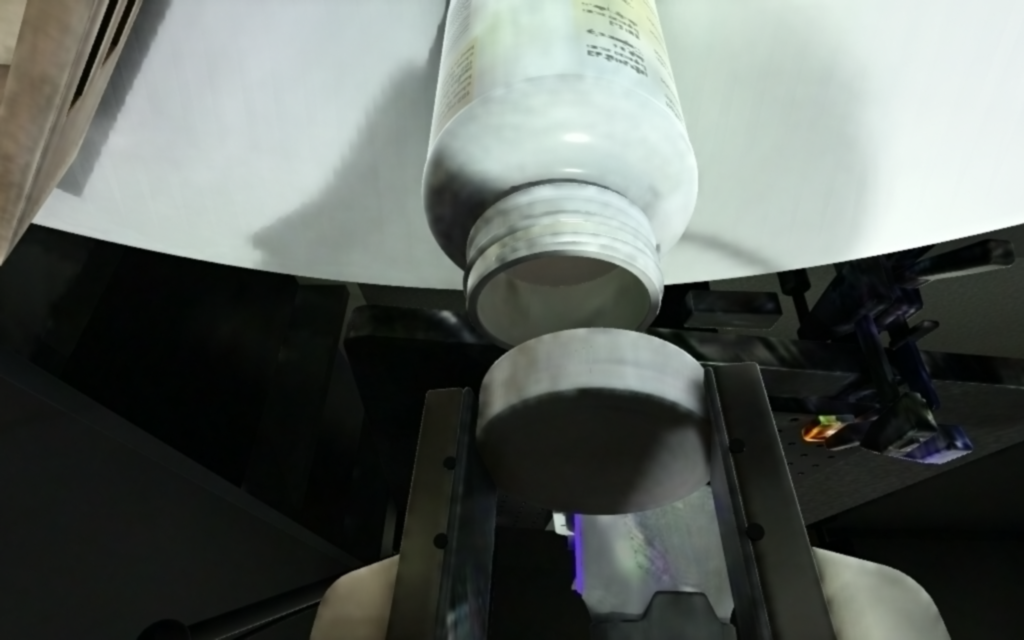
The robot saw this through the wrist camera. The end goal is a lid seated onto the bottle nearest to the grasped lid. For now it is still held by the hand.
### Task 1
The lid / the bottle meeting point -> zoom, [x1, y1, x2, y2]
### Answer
[390, 160, 860, 630]
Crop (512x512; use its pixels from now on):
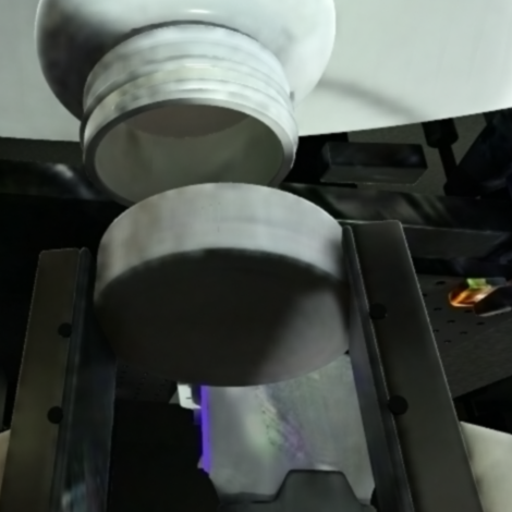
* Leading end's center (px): (221, 266)
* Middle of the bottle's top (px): (187, 165)

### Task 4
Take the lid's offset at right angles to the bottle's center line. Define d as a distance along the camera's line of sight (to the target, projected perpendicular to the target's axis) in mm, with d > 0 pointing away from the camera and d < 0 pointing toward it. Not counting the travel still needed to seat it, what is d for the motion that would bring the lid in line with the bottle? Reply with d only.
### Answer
-6.5
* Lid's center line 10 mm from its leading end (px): (223, 322)

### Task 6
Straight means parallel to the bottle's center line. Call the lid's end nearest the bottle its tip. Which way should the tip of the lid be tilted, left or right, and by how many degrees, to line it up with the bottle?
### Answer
Left, 2 degrees

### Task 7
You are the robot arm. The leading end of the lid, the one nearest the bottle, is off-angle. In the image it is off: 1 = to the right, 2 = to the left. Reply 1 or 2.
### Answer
1

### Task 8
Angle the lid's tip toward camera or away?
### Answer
toward
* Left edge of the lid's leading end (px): (99, 268)

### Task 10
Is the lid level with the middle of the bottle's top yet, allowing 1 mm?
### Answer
No
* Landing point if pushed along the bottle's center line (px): (215, 184)
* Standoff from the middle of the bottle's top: 15.7 mm
